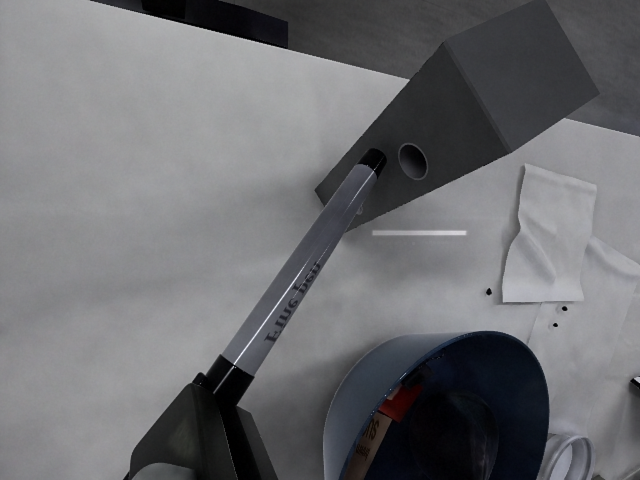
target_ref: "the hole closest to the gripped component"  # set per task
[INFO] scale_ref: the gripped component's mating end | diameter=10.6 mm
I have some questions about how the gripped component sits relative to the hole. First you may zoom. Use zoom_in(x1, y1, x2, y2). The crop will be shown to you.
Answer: zoom_in(260, 60, 450, 250)
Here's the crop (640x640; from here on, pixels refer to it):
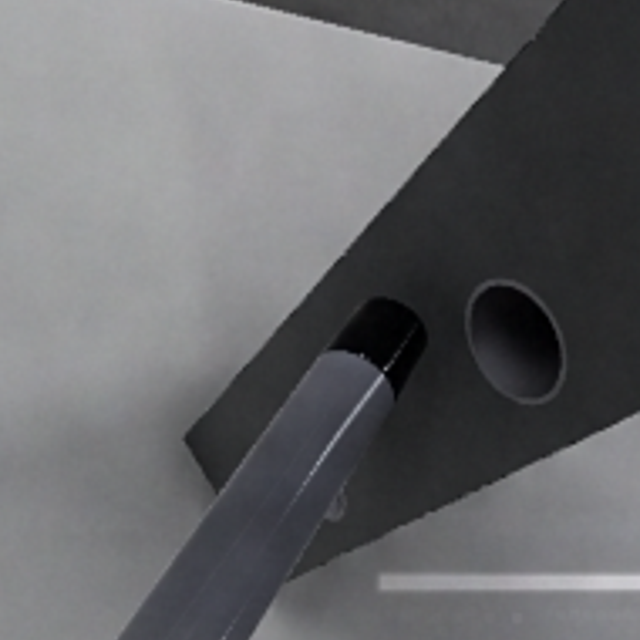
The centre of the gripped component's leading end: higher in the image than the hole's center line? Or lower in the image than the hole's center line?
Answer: higher
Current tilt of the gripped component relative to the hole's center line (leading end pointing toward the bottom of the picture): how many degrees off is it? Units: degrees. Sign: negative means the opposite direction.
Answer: -22
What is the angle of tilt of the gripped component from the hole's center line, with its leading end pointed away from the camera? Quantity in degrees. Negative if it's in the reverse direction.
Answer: 7
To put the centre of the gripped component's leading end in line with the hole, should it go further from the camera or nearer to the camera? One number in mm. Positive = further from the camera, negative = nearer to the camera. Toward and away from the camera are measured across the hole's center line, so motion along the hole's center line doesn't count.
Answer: -10.9
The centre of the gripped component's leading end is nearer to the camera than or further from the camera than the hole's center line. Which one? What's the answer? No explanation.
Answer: further
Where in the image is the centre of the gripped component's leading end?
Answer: (393, 324)
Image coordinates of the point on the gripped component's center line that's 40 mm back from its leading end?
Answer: (208, 601)
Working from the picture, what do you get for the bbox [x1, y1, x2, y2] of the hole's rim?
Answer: [469, 285, 561, 399]
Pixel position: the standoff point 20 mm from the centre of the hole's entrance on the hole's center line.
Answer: (368, 428)
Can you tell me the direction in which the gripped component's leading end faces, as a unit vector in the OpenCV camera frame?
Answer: [0.52, -0.78, 0.35]
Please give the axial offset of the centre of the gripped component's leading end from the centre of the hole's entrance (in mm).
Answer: 4.4 mm
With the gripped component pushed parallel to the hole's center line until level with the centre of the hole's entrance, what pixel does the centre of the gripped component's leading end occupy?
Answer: (423, 308)
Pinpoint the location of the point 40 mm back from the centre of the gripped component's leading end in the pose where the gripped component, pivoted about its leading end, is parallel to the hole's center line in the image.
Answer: (94, 490)
